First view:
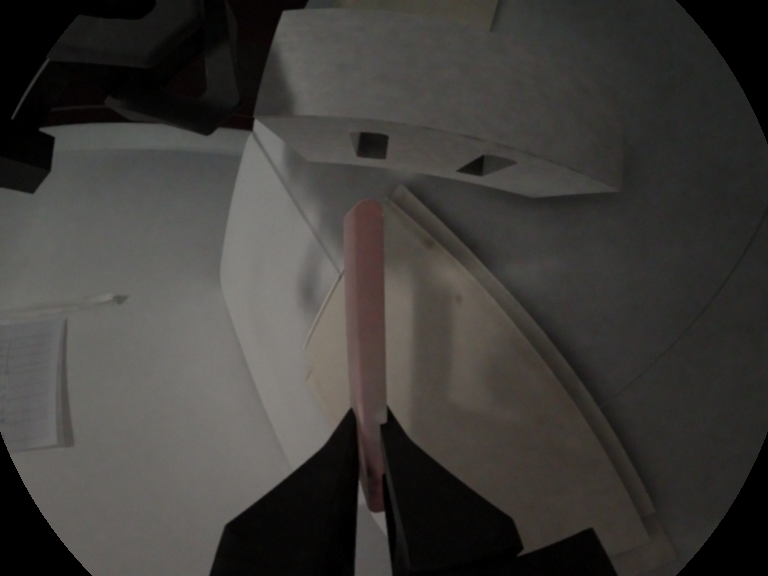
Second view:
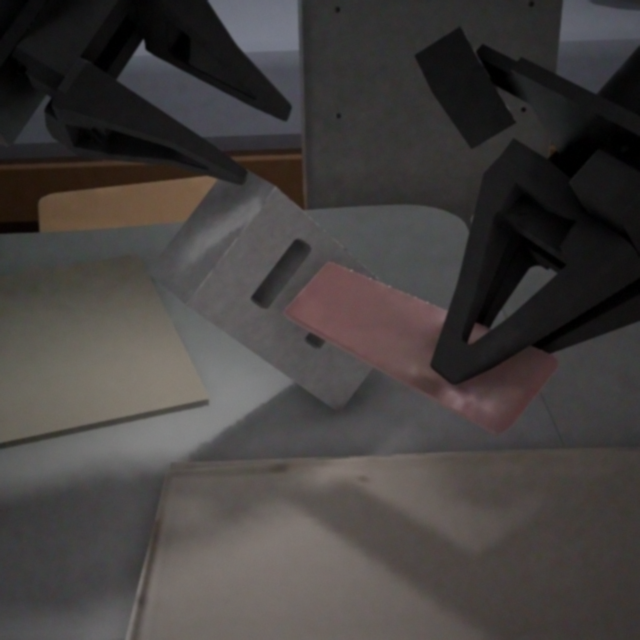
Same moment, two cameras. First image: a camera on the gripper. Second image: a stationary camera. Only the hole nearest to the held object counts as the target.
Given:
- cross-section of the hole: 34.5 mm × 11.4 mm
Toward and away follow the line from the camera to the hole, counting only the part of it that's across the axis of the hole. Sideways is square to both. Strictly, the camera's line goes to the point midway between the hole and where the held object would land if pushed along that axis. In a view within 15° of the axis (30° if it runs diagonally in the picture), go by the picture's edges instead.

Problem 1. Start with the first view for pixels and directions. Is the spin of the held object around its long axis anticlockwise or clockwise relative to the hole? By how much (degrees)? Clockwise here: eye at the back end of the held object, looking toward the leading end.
Clockwise, 13°
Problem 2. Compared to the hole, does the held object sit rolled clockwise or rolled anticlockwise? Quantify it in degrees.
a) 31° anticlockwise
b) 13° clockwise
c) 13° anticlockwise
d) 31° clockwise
b
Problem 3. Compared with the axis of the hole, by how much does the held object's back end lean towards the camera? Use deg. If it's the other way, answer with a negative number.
+8
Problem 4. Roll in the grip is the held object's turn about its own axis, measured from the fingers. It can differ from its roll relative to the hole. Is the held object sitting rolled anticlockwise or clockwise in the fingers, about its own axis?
Clockwise
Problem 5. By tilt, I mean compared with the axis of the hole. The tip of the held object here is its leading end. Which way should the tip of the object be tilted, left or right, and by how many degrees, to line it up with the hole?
Right, 7 degrees
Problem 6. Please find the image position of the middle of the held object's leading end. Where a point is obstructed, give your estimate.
[360, 205]
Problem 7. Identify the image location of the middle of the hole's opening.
[370, 147]
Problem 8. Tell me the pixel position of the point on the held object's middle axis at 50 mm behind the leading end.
[363, 353]
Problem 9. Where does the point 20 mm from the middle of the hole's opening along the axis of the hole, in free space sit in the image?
[362, 205]
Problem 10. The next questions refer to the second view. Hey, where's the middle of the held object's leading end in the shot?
[306, 289]
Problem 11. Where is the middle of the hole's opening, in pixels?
[281, 273]
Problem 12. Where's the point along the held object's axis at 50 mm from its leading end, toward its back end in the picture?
[394, 332]
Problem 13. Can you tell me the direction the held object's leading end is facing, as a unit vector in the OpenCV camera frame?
[-0.69, -0.35, 0.63]
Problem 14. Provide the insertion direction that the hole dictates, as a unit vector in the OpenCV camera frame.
[-0.55, -0.39, 0.74]
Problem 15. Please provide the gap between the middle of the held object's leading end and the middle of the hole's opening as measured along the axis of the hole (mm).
20.0 mm
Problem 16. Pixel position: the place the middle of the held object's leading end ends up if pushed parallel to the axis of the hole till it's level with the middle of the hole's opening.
[281, 271]
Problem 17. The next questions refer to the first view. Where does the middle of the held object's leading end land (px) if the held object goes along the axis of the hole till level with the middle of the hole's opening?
[367, 147]
